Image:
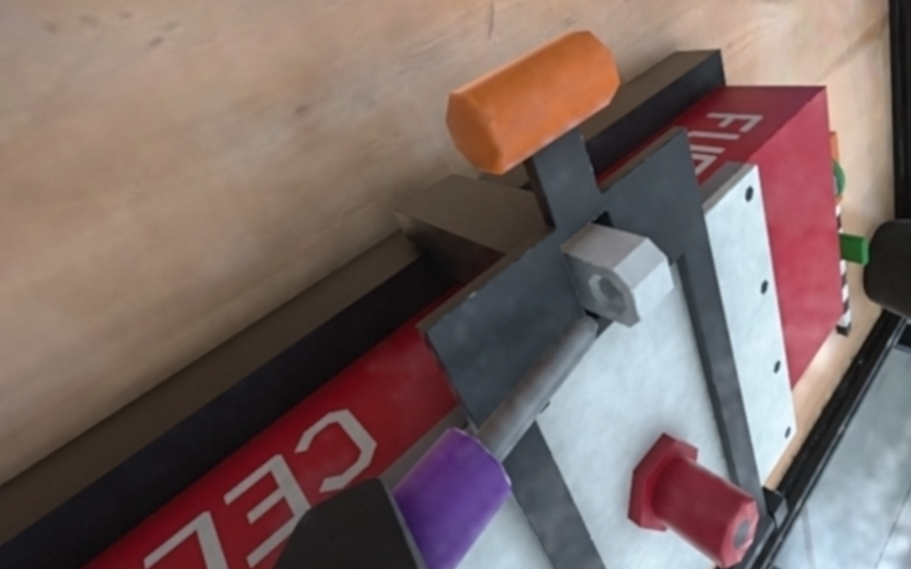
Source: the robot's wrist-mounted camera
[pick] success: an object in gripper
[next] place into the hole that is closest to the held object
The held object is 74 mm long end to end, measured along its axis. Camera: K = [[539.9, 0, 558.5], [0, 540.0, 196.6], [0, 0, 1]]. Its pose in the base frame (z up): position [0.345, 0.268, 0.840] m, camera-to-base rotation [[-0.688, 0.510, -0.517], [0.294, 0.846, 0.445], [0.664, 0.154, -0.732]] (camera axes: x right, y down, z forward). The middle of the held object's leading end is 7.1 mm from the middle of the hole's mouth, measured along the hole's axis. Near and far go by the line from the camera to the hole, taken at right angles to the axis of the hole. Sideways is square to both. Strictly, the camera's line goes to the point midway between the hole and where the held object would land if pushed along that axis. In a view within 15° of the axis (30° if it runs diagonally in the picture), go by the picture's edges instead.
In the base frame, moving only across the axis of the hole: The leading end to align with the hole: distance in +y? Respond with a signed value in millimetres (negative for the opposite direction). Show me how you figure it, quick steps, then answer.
Move down in the image ≈ -1.7 mm, along [0.01, 0.71, 0.70]
Move away from the camera ≈ 0.7 mm, along [-0.01, 0.70, -0.71]
y: -1.7 × 0.71 + 0.7 × 0.7 = -0.7 mm
Final answer: -0.7
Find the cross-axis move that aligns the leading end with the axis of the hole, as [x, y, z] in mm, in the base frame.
[0.0, -0.7, -1.6]
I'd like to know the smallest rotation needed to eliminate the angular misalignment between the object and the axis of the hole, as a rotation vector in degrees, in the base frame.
[0, 10, 1]
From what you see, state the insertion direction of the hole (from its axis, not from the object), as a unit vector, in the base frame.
[-1.00, 0.00, 0.01]
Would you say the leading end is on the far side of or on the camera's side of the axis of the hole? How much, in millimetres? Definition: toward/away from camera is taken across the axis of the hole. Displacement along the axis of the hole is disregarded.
Camera's side, 0.7 mm
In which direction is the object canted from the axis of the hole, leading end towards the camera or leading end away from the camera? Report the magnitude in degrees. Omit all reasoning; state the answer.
Away, 8°
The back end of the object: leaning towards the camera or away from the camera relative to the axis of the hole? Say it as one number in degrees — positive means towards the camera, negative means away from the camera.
8
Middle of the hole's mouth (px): (607, 294)
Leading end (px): (592, 321)
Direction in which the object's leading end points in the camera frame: [0.58, -0.51, 0.64]
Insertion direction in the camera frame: [0.69, -0.51, 0.51]
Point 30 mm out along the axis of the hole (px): (502, 392)
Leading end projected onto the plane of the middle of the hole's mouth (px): (614, 299)
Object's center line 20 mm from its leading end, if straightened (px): (520, 388)
